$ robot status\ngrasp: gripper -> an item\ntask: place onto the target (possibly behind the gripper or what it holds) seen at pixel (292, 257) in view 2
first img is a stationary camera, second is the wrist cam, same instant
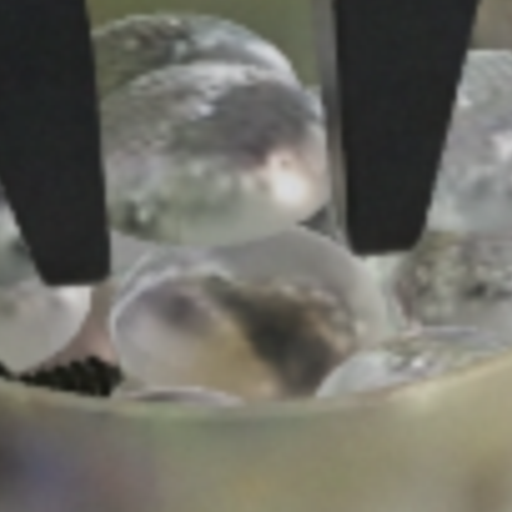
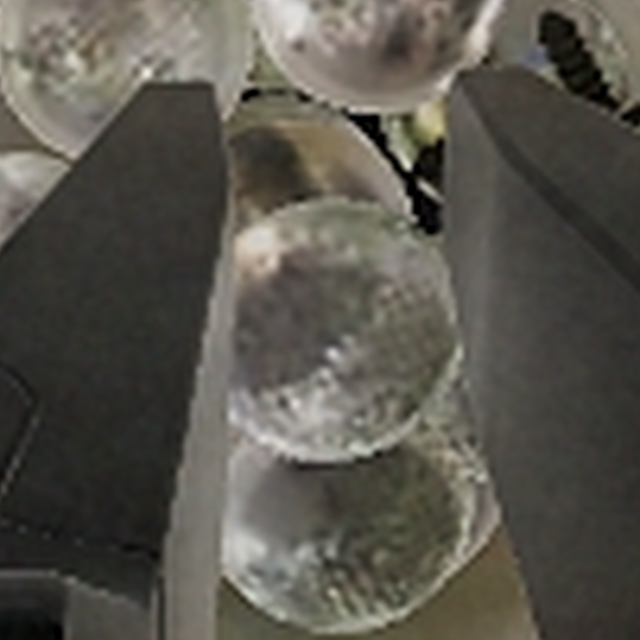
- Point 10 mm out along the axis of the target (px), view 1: (238, 116)
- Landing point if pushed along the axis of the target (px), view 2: (320, 310)
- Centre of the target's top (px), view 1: (245, 266)
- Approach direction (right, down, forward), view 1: [0.03, 0.84, 0.55]
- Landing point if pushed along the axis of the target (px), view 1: (211, 236)

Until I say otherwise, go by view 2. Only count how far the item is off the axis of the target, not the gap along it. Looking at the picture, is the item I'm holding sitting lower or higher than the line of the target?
lower

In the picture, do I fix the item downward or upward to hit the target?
Fix it upward in the picture.
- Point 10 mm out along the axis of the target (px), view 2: (308, 296)
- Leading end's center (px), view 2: (327, 328)
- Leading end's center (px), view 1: (208, 173)

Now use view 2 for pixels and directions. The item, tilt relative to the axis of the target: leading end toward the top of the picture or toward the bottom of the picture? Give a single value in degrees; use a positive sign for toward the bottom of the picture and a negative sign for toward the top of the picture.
0
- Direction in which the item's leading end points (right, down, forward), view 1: [0.04, 0.83, 0.55]
